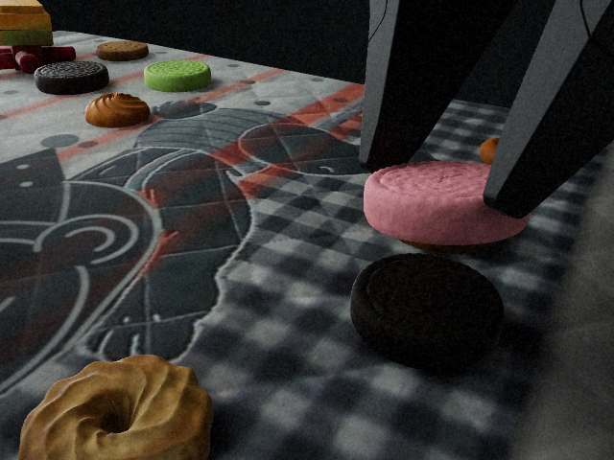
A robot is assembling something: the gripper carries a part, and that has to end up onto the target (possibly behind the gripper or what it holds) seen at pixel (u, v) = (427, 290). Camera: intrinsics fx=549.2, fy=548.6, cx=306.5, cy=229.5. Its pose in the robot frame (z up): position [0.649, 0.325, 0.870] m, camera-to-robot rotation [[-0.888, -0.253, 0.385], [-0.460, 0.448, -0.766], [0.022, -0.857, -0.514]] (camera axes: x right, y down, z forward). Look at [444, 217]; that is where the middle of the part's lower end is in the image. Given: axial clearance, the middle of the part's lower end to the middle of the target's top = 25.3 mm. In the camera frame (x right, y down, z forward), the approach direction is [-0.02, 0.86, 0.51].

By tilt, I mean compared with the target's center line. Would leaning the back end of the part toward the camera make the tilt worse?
No
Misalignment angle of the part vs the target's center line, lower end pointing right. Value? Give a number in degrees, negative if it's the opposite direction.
+7
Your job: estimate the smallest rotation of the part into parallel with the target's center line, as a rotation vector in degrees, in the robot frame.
[-8, -9, 0]
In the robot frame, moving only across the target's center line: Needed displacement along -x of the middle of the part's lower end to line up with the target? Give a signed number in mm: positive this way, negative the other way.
-1.5
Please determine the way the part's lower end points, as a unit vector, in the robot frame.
[-0.15, 0.14, -0.98]
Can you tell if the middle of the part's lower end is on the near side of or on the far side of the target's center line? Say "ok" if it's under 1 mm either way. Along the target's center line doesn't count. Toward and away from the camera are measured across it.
near side
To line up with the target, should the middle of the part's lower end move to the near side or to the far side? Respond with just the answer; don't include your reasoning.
far side
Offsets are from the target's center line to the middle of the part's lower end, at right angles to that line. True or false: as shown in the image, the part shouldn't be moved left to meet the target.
False
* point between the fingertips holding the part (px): [438, 194]
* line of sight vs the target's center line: 54°
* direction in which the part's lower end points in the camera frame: [0.05, 0.94, 0.34]
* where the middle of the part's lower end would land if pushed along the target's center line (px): [430, 297]
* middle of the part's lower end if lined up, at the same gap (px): [440, 211]
